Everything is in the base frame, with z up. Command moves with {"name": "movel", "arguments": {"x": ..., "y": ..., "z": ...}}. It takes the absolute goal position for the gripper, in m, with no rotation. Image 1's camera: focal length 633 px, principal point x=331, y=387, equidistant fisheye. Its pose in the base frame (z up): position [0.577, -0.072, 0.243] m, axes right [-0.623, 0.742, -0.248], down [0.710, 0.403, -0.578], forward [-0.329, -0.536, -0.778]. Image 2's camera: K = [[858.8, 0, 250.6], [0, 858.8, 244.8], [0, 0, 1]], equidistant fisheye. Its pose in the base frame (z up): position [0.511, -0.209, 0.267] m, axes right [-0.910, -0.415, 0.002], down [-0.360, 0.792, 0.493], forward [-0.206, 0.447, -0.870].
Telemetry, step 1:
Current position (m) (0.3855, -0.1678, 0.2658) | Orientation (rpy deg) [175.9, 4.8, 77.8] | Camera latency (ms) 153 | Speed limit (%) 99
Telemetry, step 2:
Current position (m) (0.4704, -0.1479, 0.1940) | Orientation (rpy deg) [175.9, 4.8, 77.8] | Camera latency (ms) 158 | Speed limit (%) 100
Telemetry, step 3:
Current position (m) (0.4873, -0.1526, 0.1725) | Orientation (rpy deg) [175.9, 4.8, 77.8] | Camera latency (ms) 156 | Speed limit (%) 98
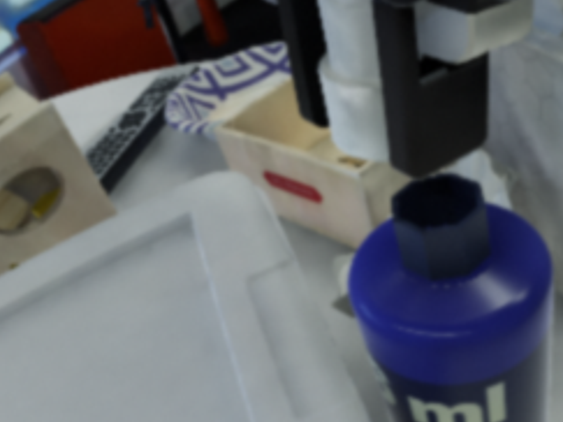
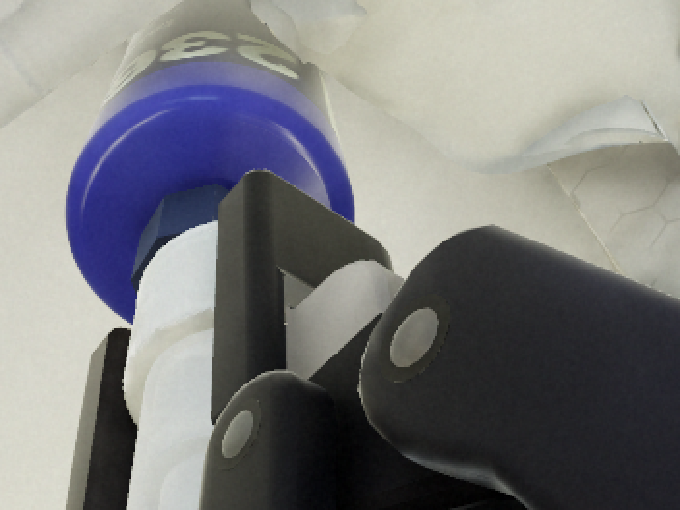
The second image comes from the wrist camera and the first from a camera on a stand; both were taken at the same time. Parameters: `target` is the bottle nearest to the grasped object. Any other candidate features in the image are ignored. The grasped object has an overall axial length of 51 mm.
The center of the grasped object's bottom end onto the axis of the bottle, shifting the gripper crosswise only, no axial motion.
{"name": "movel", "arguments": {"x": 0.4897, "y": -0.1430, "z": 0.1725}}
